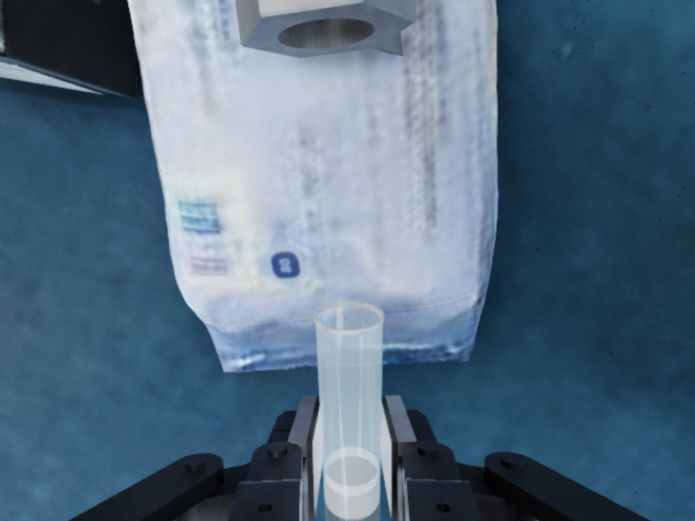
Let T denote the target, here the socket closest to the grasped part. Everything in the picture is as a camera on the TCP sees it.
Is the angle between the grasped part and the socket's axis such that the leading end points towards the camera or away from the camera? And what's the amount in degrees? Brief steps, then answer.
Leading end at (349, 314)
50 mm back along its center line: (351, 448)
If it were straight, that would be at (360, 461)
The difference has a component of 12.5 px away from the camera
At about 1.8 px/mm, that's 12.5 / 1.8 = 6.9 mm
Its back end leans asin(6.9 / 50) = 8° that way, so its leading end points towards the camera
Final answer: Towards, 8 degrees
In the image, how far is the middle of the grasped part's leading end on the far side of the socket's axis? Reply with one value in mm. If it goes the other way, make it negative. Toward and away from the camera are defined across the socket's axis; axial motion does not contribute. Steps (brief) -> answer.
Leading end at (349, 314), socket at (326, 35)
Gap along the axis ≈ 71.5 mm
Pushed straight in, it lands at (327, 45)
Its miss has a component of 10.6 px away from the camera
Scale that way ≈ 1.17 px/mm
Offset = 10.6 / 1.17 = 9.1 mm
Final answer: 9.1
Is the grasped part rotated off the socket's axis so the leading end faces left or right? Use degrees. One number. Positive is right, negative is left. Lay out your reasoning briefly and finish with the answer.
Leading end at (349, 314)
50 mm back along its center line: (351, 448)
If it were straight, that would be at (360, 461)
The difference has a component of 8.7 px left
At about 3.02 px/mm, that's 8.7 / 3.02 = 2.9 mm
Its back end leans asin(2.9 / 50) = 3° that way, so its leading end points right
Final answer: 3
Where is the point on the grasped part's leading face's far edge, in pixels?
(348, 300)
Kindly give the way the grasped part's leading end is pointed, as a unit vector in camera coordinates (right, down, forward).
[-0.03, -0.92, -0.40]
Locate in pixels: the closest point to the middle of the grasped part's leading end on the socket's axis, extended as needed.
(349, 324)
